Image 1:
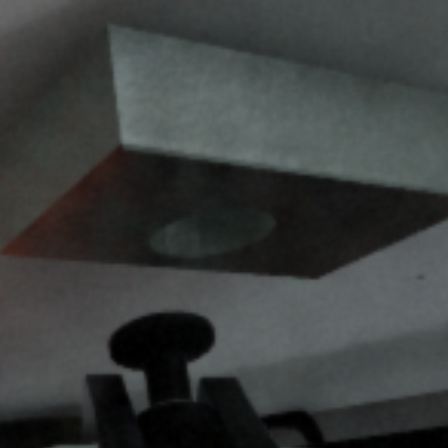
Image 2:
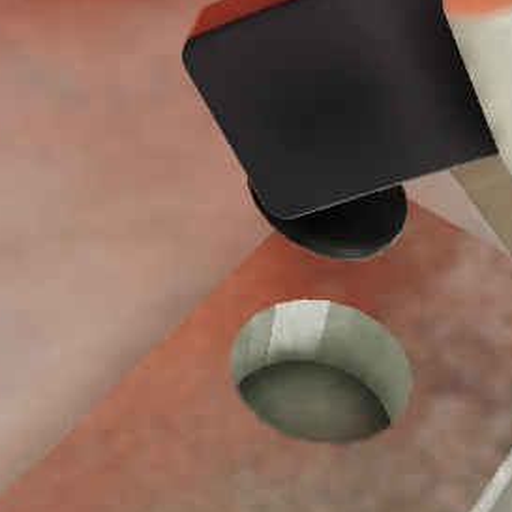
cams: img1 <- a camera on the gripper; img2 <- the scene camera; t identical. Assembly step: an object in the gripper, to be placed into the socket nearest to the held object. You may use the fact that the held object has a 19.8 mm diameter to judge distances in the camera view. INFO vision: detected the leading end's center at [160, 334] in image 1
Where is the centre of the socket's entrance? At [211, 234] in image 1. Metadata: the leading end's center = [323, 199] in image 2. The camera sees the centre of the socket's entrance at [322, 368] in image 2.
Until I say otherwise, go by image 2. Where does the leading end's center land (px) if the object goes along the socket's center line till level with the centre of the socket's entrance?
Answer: [304, 298]
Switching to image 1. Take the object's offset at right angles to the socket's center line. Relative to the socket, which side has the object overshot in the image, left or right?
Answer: Left
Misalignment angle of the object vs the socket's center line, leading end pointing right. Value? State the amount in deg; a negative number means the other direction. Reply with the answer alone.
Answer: -2.4
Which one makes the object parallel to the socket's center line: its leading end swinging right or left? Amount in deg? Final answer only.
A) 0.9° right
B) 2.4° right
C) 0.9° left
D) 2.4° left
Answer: B
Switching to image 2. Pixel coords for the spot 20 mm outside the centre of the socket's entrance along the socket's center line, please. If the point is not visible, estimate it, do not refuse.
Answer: [348, 257]
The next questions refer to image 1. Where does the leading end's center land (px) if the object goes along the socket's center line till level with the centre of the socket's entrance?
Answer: [149, 246]
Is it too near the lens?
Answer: No
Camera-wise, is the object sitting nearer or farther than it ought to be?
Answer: farther
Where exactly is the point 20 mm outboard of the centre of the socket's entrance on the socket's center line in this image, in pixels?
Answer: [226, 336]
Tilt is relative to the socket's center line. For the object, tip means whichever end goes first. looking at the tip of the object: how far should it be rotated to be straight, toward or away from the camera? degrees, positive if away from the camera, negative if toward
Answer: -11.8°
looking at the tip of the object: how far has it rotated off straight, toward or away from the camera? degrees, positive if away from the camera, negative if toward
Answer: +11.8°
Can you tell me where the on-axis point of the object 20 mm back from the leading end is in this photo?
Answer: [176, 433]
